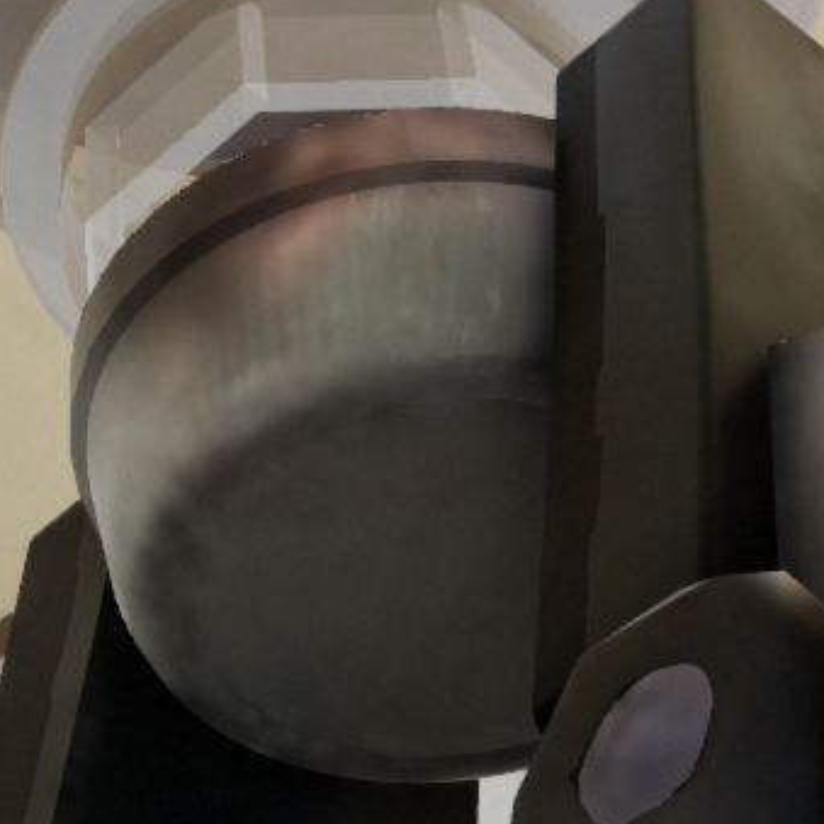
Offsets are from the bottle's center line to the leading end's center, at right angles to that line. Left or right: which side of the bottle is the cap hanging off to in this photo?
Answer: right
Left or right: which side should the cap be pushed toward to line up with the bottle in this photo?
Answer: left
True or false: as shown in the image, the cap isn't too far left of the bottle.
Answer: True
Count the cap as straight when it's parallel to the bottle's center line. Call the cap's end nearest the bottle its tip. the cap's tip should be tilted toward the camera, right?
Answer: no
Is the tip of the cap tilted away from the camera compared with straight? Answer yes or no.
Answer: no
